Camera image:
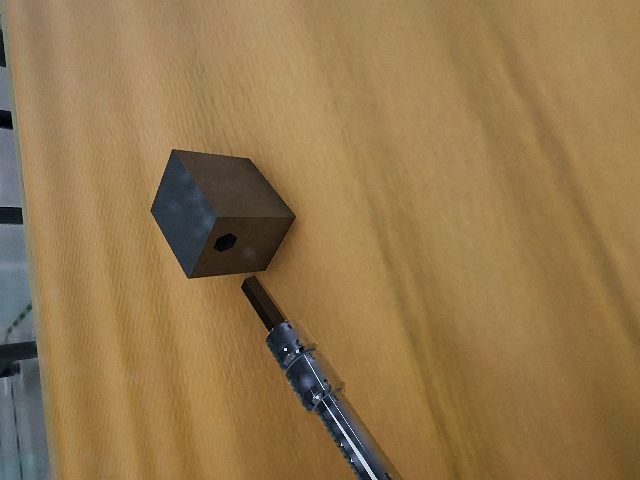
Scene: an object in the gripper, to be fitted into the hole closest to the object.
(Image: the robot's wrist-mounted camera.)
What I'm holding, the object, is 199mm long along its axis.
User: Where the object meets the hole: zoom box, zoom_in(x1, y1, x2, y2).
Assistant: zoom_in(140, 190, 320, 370)
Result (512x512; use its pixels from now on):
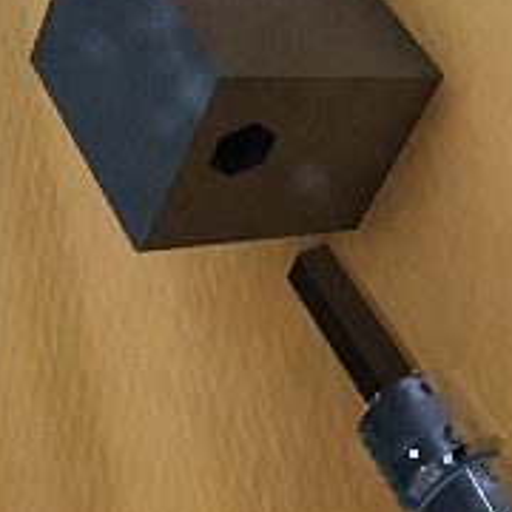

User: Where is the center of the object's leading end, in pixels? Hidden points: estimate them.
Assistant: (311, 259)

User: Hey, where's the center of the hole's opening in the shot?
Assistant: (242, 150)

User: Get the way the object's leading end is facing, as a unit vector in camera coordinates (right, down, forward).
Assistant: [-0.54, -0.63, 0.56]

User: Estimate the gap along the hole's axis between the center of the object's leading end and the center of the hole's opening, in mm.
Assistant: 20.0

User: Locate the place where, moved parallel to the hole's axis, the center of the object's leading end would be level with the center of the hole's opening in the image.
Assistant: (235, 142)

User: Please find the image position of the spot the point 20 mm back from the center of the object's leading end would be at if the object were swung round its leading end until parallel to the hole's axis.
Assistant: (398, 394)

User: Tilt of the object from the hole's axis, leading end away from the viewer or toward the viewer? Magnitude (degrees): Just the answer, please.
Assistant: 4.4° away

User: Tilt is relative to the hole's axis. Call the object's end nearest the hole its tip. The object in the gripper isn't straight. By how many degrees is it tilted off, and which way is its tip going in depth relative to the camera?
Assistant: 4.4°, tip away from the camera

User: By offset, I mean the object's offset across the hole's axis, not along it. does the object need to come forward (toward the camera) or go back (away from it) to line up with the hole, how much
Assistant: back, 2.1 mm

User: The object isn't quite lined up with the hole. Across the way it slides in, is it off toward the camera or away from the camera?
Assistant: toward
